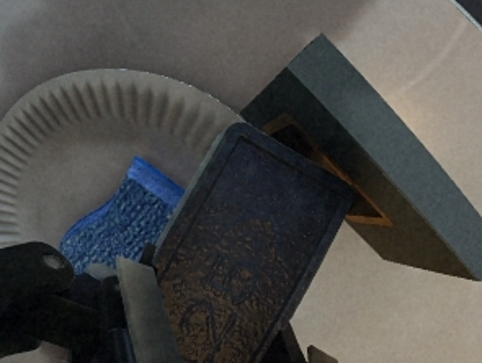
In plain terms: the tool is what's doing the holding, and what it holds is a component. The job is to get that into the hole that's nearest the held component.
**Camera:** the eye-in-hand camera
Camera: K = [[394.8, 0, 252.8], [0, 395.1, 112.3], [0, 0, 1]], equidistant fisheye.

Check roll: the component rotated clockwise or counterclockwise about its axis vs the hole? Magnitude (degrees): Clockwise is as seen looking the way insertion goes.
0°
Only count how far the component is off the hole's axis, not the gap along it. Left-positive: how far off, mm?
15.2 mm
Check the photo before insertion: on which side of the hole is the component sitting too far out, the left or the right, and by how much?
The left, 15.2 mm
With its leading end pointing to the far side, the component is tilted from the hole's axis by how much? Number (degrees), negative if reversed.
-6
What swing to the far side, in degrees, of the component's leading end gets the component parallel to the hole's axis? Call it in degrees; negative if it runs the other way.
6
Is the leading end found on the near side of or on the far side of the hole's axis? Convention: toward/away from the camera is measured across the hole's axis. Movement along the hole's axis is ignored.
near side
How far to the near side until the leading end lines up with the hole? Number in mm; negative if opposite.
-12.9
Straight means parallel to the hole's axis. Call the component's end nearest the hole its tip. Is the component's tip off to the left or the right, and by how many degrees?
The left, 15°
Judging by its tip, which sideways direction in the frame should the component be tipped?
Right
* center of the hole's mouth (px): [323, 174]
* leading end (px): [287, 156]
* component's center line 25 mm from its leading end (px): [254, 216]
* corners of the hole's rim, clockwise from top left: [268, 135], [293, 122], [384, 218], [346, 215]
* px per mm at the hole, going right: 2.5
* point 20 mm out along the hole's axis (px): [291, 211]
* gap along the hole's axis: 8.3 mm
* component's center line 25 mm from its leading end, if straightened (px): [240, 205]
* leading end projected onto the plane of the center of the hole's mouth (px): [301, 140]
